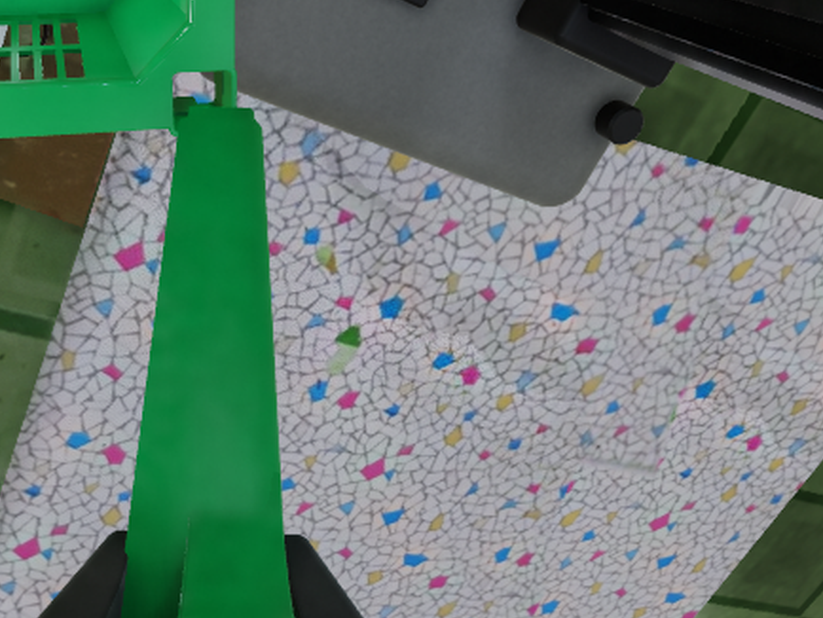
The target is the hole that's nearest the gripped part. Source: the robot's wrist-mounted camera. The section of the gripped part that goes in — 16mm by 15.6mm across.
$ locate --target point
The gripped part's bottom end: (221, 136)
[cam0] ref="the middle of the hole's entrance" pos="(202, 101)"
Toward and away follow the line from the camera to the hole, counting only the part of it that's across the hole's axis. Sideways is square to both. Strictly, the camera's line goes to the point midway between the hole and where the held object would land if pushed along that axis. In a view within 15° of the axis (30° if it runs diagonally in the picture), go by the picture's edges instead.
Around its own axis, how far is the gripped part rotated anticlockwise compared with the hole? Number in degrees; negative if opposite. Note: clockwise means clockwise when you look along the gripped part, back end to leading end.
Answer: 0

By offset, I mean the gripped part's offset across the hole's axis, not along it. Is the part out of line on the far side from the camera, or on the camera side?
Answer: On the far side from the camera, 1 mm.

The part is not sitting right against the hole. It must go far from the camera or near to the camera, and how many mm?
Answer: Near to the camera, by 1 mm.

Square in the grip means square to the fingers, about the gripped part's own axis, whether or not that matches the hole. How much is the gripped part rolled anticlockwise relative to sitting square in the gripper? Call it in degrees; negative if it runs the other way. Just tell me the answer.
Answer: +1

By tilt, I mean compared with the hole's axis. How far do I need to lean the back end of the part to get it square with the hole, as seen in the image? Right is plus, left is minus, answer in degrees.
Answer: 13°

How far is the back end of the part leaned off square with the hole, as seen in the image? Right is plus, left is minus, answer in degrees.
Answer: -13°
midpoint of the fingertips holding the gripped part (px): (208, 568)
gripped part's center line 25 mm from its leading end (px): (220, 185)
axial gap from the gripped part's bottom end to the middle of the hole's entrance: 27 mm
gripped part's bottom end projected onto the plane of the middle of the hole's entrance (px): (203, 104)
